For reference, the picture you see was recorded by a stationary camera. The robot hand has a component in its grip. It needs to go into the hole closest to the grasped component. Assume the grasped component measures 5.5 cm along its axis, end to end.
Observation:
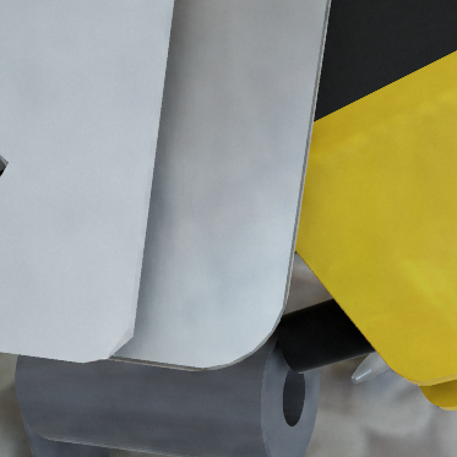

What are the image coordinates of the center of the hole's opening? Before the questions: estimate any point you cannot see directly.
(294, 395)
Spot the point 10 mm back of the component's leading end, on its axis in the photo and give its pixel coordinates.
(345, 327)
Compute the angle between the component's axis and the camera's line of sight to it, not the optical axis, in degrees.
64
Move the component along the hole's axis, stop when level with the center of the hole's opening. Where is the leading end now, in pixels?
(281, 343)
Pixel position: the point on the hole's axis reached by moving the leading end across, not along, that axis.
(305, 396)
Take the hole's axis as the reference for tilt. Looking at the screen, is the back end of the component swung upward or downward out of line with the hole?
upward
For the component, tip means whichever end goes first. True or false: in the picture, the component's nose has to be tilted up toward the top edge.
True
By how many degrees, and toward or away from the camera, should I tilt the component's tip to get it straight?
6 degrees, toward the camera.
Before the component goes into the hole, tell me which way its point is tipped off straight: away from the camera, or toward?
Away
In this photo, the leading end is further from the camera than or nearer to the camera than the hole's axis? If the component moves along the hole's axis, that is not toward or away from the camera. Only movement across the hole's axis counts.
Nearer
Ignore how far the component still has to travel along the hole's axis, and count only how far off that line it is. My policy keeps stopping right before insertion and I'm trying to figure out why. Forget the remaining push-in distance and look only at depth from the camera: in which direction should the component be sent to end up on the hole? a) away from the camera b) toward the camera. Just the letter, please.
a
